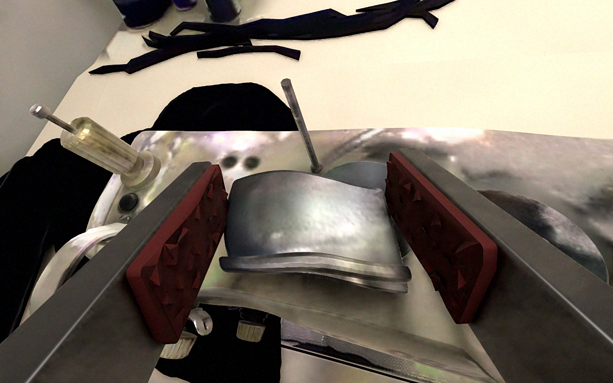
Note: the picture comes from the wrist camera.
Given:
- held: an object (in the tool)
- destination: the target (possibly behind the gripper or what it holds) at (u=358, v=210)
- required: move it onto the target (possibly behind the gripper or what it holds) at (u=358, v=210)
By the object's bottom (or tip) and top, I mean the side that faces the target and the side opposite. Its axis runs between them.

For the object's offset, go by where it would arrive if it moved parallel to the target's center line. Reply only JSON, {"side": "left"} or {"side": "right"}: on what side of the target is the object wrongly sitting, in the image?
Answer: {"side": "left"}
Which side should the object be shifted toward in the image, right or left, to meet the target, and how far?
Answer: Right, 15 mm
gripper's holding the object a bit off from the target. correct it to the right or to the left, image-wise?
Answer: to the right
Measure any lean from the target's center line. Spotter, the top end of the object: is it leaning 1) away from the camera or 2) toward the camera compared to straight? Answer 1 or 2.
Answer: 1
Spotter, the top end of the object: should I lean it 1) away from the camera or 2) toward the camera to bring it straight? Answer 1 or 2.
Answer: 2
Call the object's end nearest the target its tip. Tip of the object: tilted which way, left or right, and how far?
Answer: 12° to the left
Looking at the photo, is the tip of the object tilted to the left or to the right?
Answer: To the left.
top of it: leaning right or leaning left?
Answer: right
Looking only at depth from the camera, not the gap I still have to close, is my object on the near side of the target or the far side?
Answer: It's on the near side.
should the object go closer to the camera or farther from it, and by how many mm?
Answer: farther from the camera, 3 mm
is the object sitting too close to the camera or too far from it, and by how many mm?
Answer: too close to the camera, 3 mm
